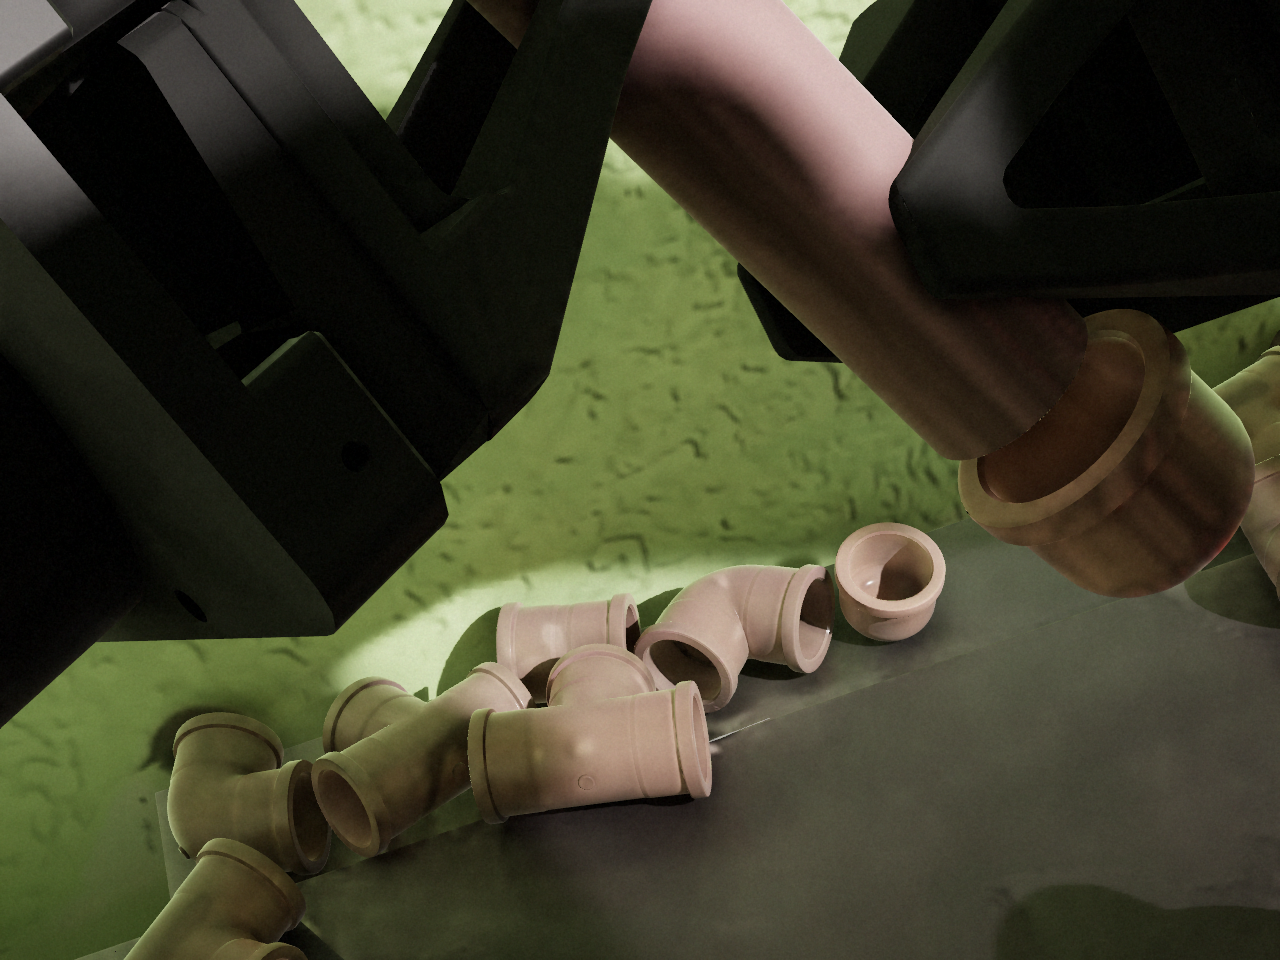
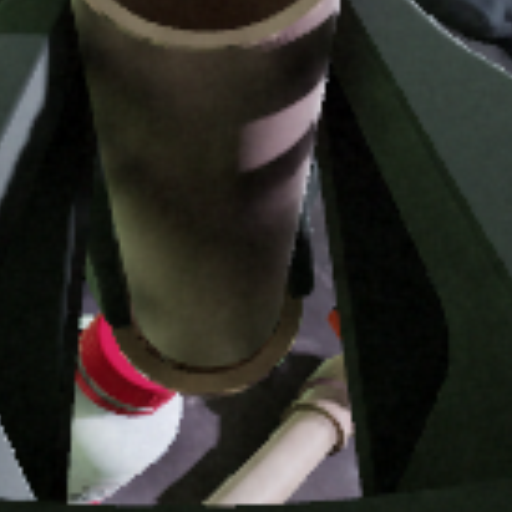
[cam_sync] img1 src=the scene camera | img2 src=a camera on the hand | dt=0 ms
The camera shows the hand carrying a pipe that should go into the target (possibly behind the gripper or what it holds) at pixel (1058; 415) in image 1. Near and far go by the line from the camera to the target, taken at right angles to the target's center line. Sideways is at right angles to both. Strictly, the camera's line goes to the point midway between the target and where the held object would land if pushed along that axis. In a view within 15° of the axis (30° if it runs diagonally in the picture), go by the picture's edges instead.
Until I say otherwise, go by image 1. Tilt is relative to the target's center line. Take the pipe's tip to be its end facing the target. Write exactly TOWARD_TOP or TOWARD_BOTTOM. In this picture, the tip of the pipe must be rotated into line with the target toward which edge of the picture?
TOWARD_TOP
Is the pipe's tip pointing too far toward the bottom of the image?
Yes
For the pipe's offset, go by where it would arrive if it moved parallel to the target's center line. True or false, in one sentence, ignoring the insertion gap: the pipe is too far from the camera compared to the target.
False, it is not too far from the camera.
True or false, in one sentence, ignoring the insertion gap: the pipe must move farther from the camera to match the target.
True, it must move farther from the camera.
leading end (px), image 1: (1007, 384)
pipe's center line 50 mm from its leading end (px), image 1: (755, 130)
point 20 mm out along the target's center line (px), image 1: (960, 329)
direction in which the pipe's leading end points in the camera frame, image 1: [0.70, 0.61, 0.38]
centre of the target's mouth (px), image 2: (204, 303)
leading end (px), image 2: (207, 300)
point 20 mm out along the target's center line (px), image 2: (203, 277)
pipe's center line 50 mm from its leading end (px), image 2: (206, 193)
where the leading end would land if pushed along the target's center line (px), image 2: (207, 312)
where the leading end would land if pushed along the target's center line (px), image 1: (1055, 426)
